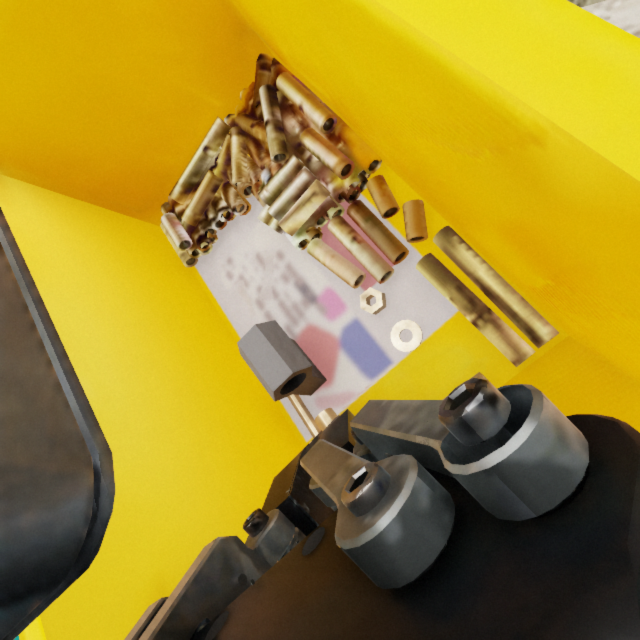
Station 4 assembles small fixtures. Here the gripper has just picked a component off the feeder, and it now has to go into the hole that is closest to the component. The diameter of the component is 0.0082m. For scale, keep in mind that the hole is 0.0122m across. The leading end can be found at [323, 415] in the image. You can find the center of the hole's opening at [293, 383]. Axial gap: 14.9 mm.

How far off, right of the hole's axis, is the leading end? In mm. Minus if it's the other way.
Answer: +1.8

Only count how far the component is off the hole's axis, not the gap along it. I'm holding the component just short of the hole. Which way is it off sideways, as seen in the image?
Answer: Right.

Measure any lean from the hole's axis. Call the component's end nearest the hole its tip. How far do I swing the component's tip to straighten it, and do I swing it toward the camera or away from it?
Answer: 8°, toward the camera

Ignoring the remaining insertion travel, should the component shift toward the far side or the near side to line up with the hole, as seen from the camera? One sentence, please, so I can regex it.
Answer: It should shift toward the near side.

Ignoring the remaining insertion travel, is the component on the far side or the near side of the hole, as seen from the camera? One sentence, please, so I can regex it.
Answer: It is on the far side.
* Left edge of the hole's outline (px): [280, 394]
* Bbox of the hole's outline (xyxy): [280, 373, 306, 394]
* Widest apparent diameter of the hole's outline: 33 px
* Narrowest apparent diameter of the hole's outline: 11 px
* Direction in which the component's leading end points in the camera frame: [-0.57, -0.64, 0.52]
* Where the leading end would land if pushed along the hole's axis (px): [301, 386]
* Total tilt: 8°
